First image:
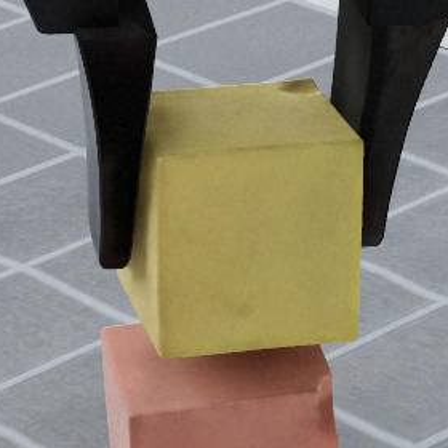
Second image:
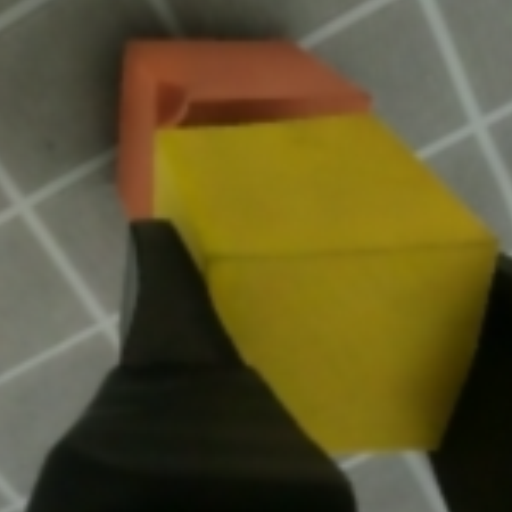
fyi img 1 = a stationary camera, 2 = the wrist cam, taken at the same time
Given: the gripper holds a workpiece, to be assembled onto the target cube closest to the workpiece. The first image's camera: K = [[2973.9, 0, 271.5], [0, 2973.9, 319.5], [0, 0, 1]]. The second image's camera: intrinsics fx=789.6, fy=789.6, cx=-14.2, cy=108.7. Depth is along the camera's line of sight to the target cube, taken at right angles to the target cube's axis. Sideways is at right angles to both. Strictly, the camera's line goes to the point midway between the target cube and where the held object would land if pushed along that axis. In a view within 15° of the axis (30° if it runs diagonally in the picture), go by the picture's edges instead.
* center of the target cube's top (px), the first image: (217, 354)
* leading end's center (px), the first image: (236, 309)
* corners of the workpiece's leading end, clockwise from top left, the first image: (115, 276), (306, 262), (362, 344), (159, 360)
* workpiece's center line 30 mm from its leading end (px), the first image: (240, 141)
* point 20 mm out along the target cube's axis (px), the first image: (210, 247)
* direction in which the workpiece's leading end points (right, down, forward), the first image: [-0.03, 0.91, 0.40]
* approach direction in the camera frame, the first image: [0.05, 0.90, 0.44]
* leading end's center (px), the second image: (255, 214)
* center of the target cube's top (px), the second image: (259, 191)
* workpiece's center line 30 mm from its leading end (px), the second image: (318, 335)
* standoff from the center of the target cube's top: 0.8 cm
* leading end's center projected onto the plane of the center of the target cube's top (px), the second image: (238, 191)
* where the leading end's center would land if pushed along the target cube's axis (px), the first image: (238, 352)
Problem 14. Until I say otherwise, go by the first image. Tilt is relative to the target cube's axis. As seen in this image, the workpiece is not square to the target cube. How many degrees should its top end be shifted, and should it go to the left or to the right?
5 degrees, to the left
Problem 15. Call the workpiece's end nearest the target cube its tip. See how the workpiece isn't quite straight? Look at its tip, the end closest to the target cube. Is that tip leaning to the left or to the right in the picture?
Left
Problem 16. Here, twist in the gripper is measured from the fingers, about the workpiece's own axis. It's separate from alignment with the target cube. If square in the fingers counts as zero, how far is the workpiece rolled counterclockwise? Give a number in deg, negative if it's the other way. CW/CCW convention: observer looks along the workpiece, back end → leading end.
6
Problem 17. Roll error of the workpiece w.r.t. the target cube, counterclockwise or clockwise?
counterclockwise
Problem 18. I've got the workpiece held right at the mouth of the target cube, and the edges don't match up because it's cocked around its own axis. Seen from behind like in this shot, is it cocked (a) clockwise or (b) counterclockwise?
b
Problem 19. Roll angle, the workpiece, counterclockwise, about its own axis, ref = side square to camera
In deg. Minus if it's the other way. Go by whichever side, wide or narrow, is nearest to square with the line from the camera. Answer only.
14
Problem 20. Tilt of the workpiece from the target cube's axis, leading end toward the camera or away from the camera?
toward
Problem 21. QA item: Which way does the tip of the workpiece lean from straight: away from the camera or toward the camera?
The tip leans 2° toward the camera.
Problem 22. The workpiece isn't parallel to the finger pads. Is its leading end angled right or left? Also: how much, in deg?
0 deg
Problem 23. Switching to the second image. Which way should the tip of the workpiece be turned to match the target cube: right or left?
Left
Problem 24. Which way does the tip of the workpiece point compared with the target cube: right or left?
Right
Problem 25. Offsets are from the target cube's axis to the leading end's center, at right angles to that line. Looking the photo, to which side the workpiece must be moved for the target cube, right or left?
Right
